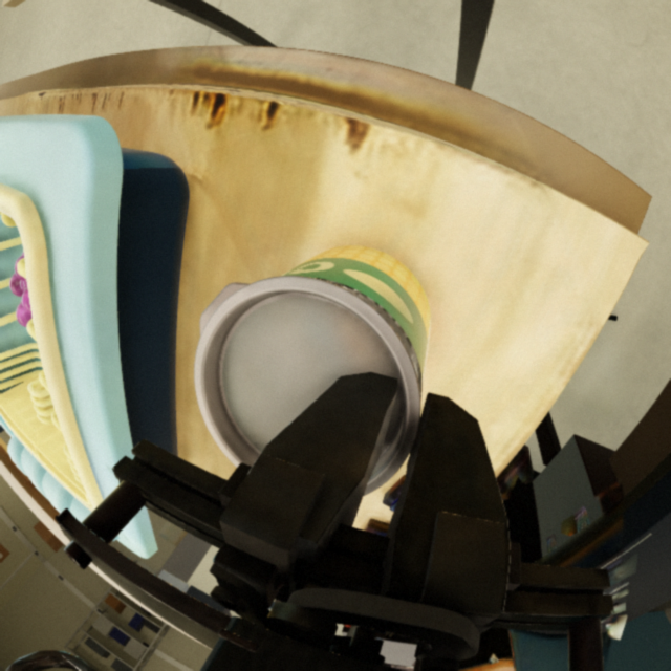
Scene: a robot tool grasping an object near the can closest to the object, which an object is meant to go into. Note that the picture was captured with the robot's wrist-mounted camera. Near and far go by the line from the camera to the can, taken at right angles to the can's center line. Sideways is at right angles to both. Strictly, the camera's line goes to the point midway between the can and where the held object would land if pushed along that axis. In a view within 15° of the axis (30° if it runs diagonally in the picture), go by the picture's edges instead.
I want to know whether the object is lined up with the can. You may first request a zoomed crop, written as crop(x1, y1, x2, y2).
crop(110, 130, 470, 490)
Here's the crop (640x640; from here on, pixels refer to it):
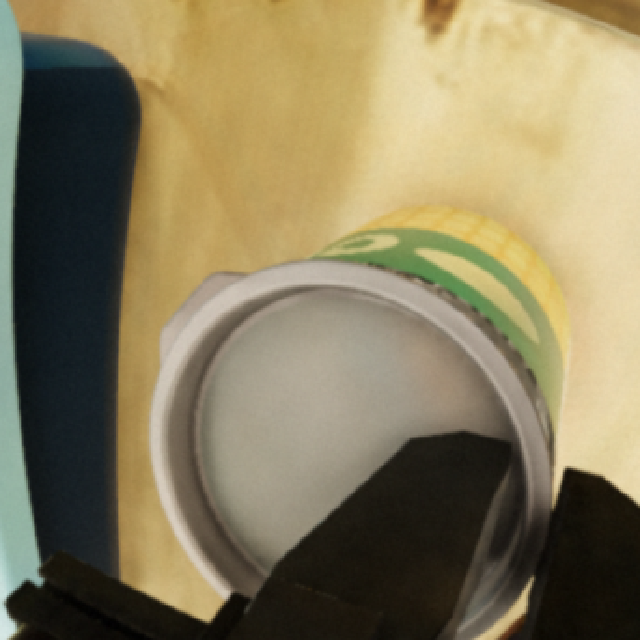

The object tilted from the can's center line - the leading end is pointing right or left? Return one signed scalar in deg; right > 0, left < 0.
5

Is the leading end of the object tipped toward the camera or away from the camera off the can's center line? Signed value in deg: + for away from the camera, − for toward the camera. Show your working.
Leading end at x=348, y=467
10 mm back along its center line: x=323, y=493
If it were straight, that would be at x=323, y=504
The difference has a component of 8.1 px toward the camera
At about 4.92 px/mm, that's 8.1 / 4.92 = 1.6 mm
Its tail end leans asin(1.6 / 10) = 9° that way, so its leading end points away from the camera
=> 9

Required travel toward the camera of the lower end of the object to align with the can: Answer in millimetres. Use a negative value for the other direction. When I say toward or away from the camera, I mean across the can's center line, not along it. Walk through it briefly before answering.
Leading end at x=348, y=467, can at x=368, y=440
Gap along the axis ≈ 11.9 mm
Pushed straight in, it lands at x=373, y=430
Its miss has a component of 11.4 px toward the camera
Scale that way ≈ 4.57 px/mm
Offset = 11.4 / 4.57 = 2.5 mm
=> -2.5
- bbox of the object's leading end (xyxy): [198, 283, 528, 616]
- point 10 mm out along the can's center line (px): x=347, y=471
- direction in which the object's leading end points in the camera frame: [0.29, -0.23, 0.93]
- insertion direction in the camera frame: [0.29, -0.41, 0.87]
